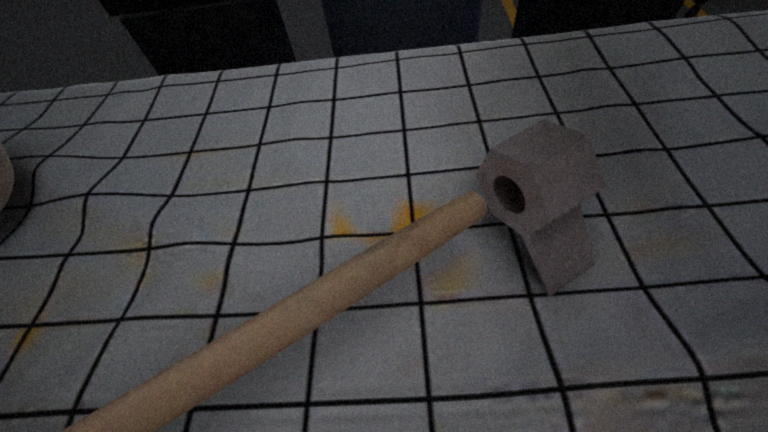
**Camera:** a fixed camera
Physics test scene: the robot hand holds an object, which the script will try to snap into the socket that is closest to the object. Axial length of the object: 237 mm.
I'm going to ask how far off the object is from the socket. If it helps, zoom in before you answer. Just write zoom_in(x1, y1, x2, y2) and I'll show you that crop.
zoom_in(360, 130, 520, 290)
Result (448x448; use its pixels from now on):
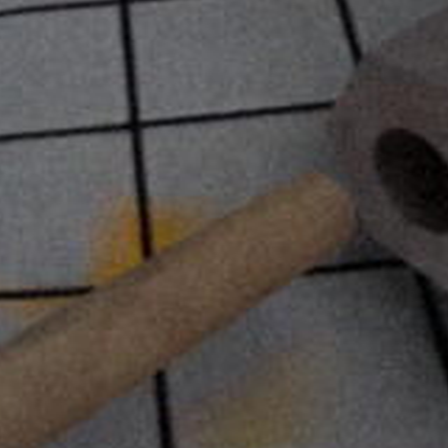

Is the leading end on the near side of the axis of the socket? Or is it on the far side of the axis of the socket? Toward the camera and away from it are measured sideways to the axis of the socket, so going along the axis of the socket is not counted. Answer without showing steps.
near side

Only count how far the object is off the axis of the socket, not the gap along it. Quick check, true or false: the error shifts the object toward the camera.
True

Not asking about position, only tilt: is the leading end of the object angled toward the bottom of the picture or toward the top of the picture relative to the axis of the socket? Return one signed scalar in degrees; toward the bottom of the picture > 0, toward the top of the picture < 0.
-1.2
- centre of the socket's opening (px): [416, 182]
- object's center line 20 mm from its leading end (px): [216, 274]
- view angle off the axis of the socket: 57.7°
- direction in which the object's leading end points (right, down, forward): [0.84, -0.48, 0.23]
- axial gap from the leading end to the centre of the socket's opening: 14.5 mm
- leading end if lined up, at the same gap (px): [336, 228]
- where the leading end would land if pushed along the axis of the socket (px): [413, 156]
